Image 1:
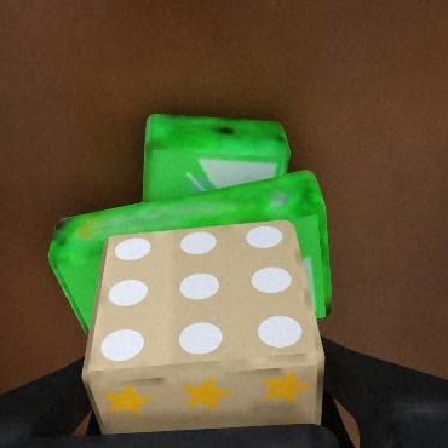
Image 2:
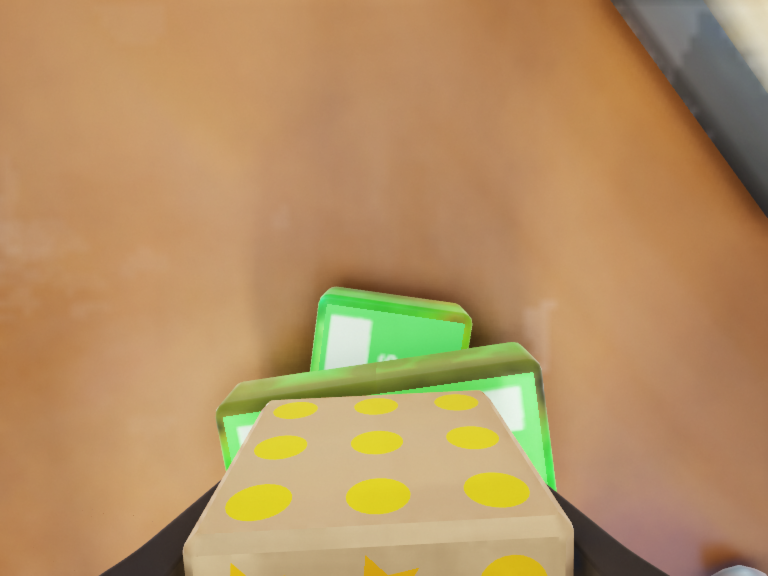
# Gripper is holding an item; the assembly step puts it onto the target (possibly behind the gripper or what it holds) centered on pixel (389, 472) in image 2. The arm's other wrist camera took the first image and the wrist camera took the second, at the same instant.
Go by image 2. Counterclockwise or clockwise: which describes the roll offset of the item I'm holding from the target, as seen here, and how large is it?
Clockwise, 6.1°.

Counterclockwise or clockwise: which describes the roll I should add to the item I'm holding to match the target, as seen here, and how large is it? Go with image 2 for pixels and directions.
Counterclockwise, 6.1°.

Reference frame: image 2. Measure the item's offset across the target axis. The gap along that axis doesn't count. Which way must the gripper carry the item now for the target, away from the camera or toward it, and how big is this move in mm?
Toward the camera, 4 mm.

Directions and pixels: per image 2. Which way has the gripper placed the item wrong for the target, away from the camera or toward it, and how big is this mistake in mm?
Away from the camera, 4 mm.

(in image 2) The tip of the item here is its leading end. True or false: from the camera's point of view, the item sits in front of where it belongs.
False

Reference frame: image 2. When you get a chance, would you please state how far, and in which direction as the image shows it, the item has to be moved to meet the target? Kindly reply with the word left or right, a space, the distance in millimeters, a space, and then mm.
right 2 mm

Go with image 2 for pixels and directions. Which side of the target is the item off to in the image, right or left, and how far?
Left, 2 mm
